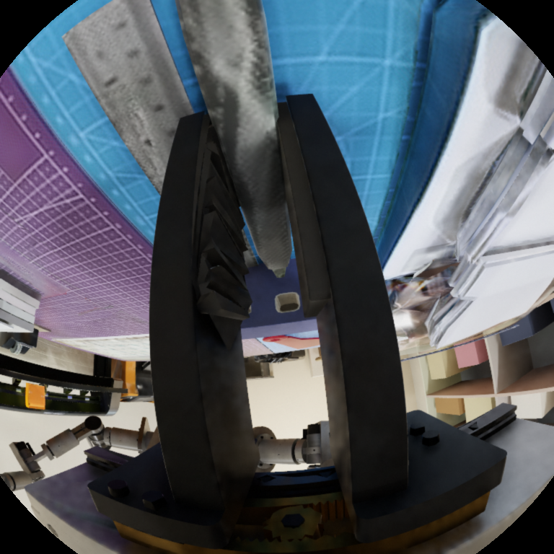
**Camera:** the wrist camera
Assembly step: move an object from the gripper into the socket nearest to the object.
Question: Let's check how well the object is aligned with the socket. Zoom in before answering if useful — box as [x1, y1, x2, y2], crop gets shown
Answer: [230, 220, 340, 330]
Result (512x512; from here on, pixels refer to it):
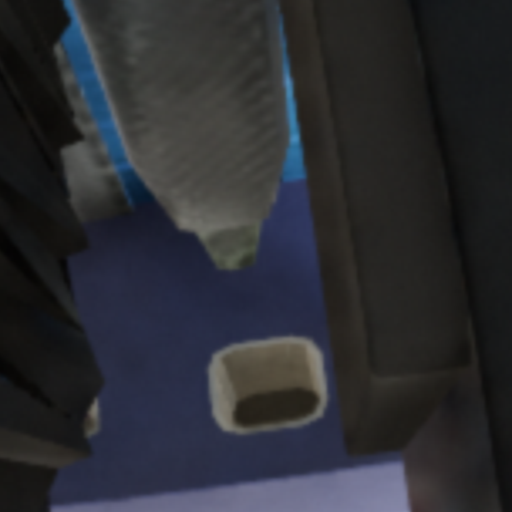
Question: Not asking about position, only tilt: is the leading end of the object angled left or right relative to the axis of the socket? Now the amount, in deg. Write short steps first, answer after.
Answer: Leading end at x=236, y=266
30 mm back along its center line: x=204, y=122
If it were straight, that would be at x=194, y=118
The difference has a component of 8.3 px right
At about 11.76 px/mm, that's 8.3 / 11.76 = 0.7 mm
Its rear end leans asin(0.7 / 30) = 1° that way, so its leading end points left
So: Left, 1°
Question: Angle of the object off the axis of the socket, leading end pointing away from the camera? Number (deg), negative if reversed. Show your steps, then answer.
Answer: If it were straight, the object would be seen about 26° from end-on
It's seen about 25° from end-on
Its rear end leans 26 - 25 = 1° closer to the camera, so its leading end points farther from the camera
So: +1
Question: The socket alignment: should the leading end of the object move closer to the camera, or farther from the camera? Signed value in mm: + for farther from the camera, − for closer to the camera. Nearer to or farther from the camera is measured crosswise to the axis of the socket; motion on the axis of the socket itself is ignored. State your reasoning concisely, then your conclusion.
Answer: Leading end at x=236, y=266, socket at x=267, y=384
Gap along the axis ≈ 16.7 mm
Pushed straight in, it lands at x=252, y=322
Its miss has a component of 63.3 px farther from the camera
Scale that way ≈ 7.67 px/mm
Offset = 63.3 / 7.67 = 8.3 mm
So: -8.3
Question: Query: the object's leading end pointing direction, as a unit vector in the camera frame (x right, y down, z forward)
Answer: [0.11, 0.41, 0.91]
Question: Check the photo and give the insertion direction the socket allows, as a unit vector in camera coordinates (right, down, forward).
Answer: [0.13, 0.42, 0.90]
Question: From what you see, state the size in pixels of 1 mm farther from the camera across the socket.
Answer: 7.8
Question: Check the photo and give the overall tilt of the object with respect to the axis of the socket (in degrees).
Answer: 2°
